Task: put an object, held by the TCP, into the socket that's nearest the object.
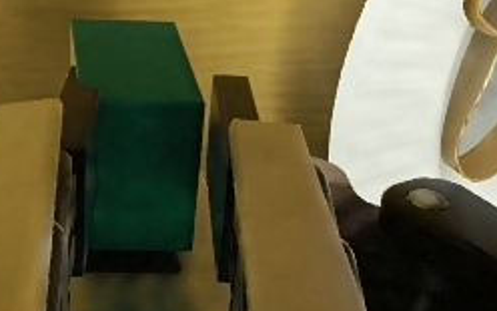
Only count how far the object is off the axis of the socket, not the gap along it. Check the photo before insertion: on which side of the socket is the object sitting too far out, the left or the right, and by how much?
The right, 4.5 mm
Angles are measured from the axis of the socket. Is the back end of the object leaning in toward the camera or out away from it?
toward
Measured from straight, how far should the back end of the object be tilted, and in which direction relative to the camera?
10°, away from the camera
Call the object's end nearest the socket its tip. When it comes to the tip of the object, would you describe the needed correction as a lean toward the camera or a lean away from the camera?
Toward
